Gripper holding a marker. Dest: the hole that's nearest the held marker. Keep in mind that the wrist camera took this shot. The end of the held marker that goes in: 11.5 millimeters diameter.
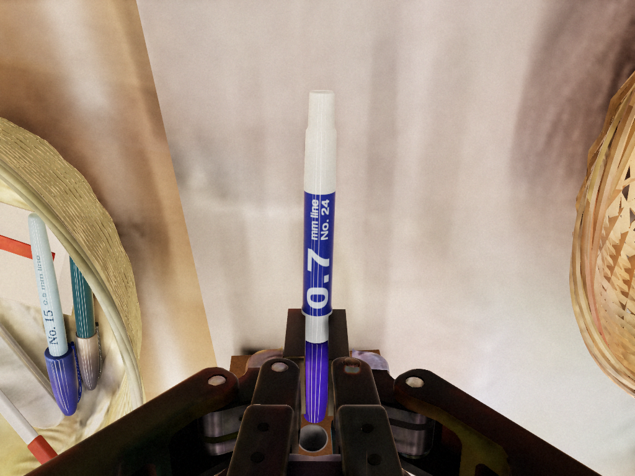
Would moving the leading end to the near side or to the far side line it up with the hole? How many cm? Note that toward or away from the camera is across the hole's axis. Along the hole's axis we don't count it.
near side, 0.08 cm
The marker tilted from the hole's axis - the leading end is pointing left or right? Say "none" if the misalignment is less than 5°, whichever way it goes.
none
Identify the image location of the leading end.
[314, 414]
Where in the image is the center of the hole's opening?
[312, 438]
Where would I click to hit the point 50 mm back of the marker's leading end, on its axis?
[316, 320]
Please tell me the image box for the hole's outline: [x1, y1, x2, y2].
[298, 425, 326, 451]
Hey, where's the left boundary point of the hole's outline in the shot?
[298, 437]
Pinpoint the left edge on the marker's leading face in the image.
[303, 414]
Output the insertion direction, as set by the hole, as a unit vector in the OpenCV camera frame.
[-0.01, 0.86, 0.51]
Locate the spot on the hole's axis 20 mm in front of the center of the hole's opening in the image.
[312, 409]
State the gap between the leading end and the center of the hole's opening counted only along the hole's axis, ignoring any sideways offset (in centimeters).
1.55 cm
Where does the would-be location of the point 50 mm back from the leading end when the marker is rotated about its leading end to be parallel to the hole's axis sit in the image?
[315, 329]
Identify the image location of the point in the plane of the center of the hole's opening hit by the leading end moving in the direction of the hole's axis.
[314, 436]
